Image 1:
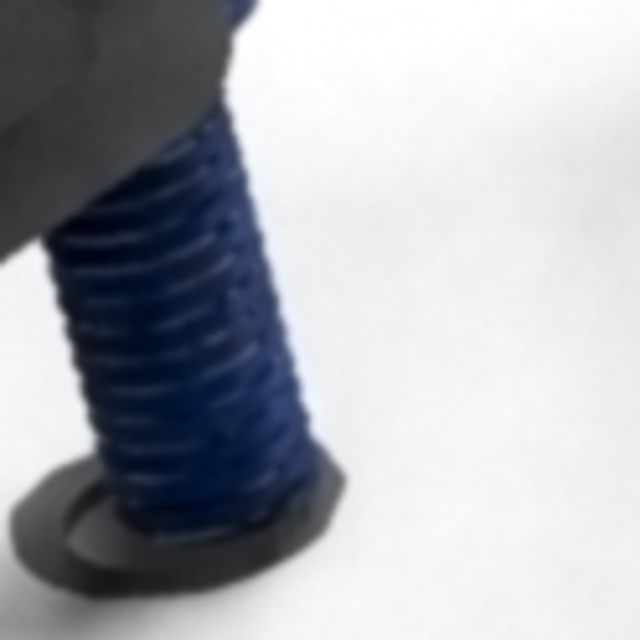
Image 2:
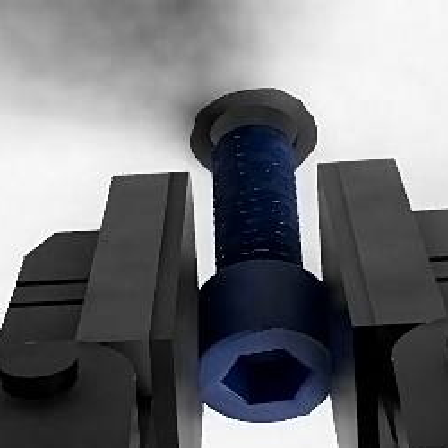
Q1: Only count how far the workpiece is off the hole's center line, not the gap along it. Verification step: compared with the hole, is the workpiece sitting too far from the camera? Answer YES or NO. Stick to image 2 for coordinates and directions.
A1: YES

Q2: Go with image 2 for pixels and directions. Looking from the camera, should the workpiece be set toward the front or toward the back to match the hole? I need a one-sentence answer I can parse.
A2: It should be set toward the front.

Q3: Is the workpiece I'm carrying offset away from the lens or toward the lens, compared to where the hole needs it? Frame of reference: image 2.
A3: It's offset away from the lens.

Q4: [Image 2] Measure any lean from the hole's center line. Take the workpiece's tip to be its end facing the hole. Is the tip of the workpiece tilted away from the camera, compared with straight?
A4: Yes

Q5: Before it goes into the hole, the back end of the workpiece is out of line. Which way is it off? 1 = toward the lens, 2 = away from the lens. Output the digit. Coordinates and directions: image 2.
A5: 1

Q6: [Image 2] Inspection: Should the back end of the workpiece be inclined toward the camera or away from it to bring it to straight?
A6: The back end should be inclined 2.3° away from the camera.
